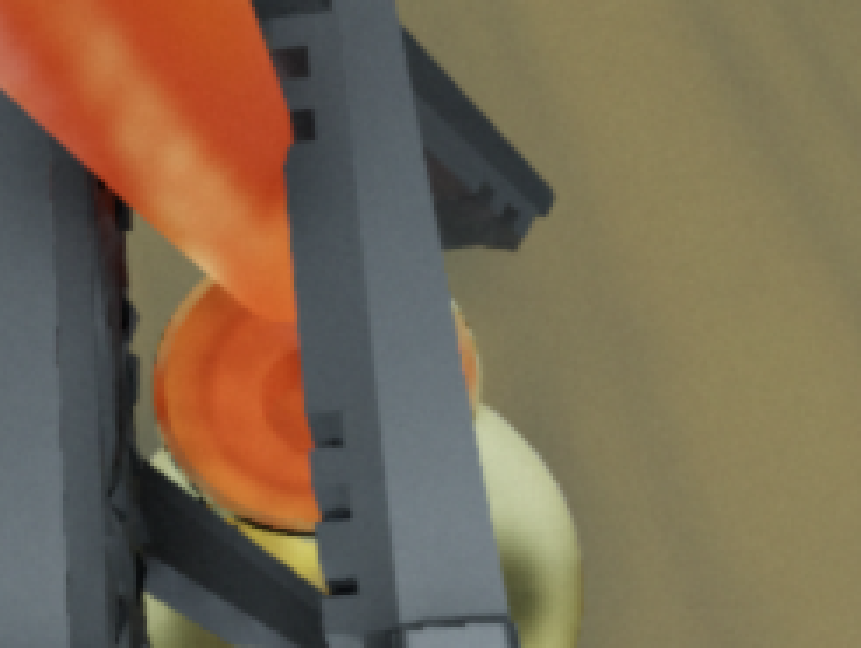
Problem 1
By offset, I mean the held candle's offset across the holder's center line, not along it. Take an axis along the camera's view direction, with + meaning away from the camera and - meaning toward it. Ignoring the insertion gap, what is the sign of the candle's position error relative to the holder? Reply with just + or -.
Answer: +
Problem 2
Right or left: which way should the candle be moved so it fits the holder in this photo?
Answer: right
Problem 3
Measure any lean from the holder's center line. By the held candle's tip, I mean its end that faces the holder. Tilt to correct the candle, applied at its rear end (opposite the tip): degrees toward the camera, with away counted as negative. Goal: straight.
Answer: -23°
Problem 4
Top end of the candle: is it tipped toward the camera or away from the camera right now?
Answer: toward
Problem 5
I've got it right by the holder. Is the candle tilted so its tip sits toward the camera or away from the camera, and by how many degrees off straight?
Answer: Tip away from the camera, 23°
